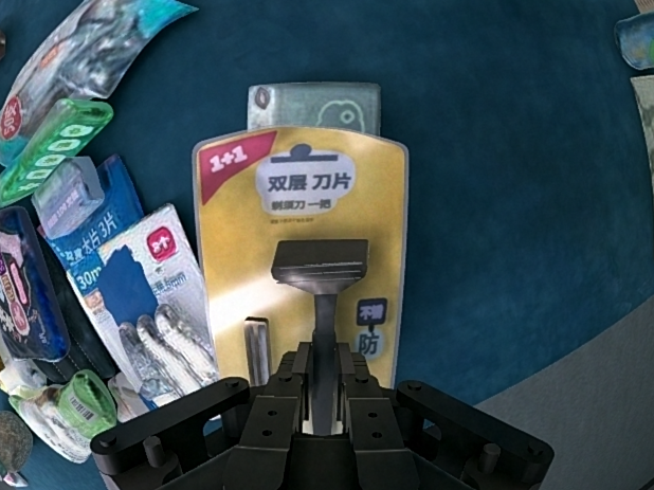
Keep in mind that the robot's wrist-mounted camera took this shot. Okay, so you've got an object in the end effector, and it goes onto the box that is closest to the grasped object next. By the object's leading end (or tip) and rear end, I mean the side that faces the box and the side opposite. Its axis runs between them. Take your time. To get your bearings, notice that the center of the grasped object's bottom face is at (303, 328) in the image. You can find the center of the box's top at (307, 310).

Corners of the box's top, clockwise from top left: (244, 82), (382, 84), (352, 458), (262, 455)
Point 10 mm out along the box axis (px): (306, 316)
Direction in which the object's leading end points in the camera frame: [0.00, -0.38, 0.93]
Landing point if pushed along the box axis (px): (307, 297)
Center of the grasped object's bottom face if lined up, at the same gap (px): (303, 343)
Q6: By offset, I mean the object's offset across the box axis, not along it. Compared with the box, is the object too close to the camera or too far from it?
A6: Too close
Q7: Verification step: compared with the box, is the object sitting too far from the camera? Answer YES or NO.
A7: NO
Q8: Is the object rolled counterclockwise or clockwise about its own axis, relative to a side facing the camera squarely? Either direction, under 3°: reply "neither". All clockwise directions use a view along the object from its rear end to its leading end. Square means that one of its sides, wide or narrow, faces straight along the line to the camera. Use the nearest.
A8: Counterclockwise
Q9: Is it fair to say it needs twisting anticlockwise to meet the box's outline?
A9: No
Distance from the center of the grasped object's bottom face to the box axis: 8.5 mm
